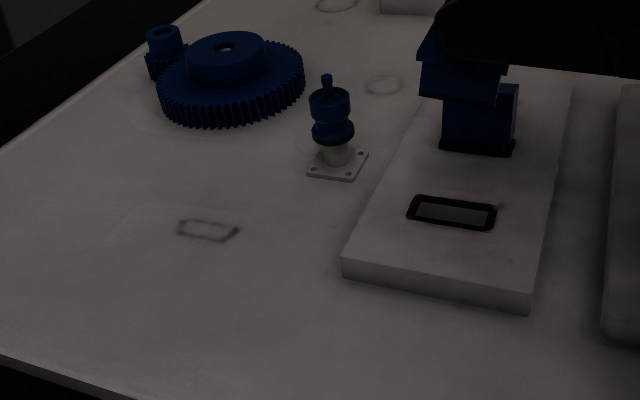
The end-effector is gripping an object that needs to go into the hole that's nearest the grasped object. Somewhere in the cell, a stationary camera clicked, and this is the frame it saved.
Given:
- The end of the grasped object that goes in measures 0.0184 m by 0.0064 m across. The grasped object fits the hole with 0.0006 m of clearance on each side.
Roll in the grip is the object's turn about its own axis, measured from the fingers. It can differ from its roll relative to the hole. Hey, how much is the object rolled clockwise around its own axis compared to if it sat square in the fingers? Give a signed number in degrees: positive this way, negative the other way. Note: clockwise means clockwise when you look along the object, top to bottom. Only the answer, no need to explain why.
-2

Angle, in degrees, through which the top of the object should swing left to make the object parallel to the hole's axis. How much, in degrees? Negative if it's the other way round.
7

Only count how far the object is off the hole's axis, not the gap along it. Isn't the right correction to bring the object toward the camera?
Yes

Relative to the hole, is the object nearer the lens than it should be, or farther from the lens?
Farther

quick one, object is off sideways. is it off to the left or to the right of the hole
to the right

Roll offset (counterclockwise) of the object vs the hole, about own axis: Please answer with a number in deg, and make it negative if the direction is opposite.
2

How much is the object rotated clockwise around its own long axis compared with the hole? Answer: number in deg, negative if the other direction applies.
-2

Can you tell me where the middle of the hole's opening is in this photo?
(451,212)

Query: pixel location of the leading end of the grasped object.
(457,96)

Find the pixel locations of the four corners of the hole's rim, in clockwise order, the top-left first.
(420,199), (489,209), (484,227), (413,215)

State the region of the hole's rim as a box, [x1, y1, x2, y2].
[413, 199, 489, 227]

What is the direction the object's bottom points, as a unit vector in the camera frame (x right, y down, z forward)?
[-0.01, 0.78, 0.63]

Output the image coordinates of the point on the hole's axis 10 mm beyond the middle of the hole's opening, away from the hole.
(451,184)

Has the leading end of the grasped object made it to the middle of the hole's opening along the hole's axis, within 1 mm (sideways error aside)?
No

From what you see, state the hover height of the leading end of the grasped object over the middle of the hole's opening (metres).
0.035 m

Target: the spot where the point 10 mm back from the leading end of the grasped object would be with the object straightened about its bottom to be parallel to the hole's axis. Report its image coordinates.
(458,59)

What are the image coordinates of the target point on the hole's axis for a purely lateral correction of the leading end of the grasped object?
(453,101)

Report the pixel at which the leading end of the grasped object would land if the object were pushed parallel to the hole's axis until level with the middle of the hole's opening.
(454,207)

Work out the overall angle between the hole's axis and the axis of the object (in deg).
7 degrees
